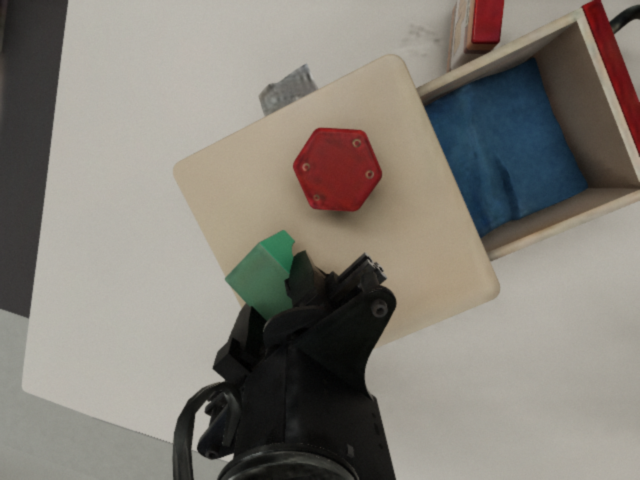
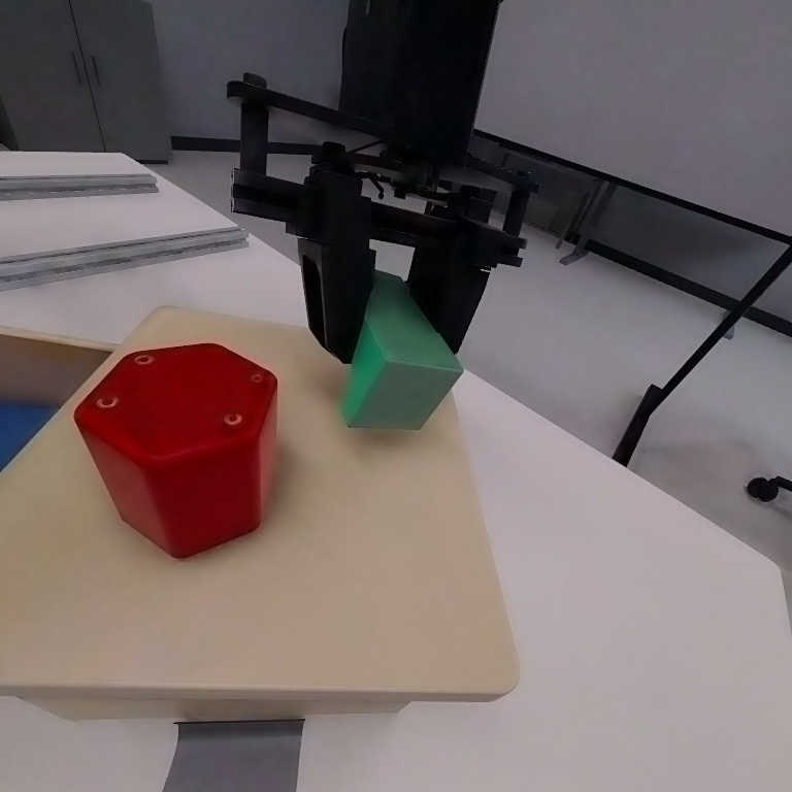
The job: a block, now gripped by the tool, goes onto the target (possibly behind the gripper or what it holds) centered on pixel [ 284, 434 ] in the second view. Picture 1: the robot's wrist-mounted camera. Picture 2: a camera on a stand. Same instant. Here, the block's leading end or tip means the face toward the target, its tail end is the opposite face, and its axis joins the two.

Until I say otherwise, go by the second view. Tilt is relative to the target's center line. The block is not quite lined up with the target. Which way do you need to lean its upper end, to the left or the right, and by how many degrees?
To the left, 13°

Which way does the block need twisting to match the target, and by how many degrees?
Clockwise, 20°

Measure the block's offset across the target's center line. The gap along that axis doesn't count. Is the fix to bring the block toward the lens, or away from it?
Toward the lens, 18.4 mm.

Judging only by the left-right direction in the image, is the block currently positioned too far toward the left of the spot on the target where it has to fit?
No

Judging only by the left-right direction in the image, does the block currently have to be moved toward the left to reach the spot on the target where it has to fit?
Yes
